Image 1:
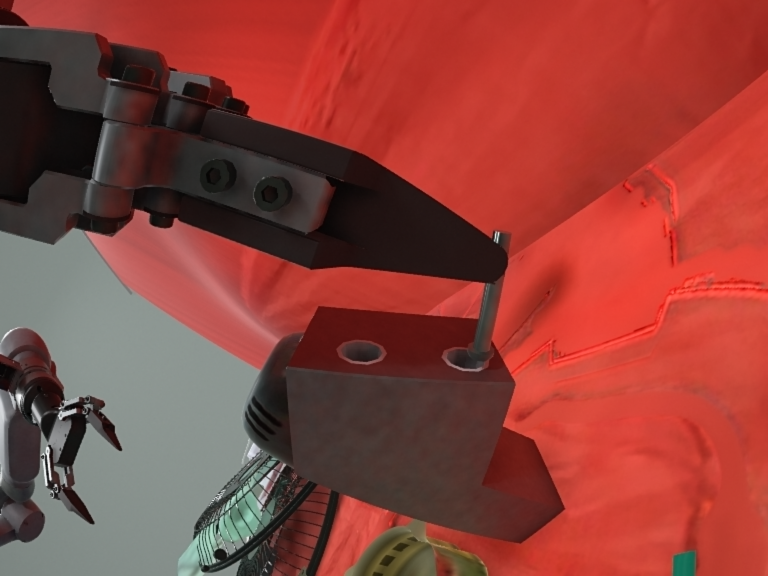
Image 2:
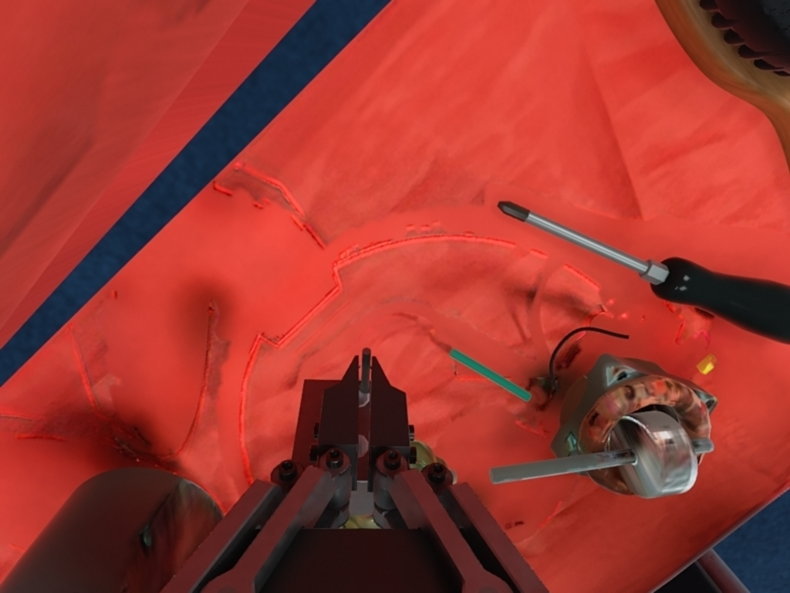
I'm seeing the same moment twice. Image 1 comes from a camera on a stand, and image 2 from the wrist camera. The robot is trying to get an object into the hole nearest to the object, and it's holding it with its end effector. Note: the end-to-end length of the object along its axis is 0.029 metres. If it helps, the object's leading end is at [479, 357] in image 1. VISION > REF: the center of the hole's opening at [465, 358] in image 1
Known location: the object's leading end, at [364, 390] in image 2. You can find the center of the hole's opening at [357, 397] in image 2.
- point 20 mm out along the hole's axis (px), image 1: [480, 277]
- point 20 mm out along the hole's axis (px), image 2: [357, 370]
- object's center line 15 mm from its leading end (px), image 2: [365, 370]
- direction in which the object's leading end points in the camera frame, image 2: [-0.07, 0.73, 0.68]
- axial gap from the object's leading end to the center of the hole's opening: 2 mm
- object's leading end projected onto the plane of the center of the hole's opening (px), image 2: [364, 393]
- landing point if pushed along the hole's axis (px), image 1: [477, 366]

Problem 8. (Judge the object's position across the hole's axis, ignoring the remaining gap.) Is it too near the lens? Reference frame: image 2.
No

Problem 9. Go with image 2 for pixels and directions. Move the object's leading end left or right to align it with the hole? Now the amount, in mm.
3 mm left

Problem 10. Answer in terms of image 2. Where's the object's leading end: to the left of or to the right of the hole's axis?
right
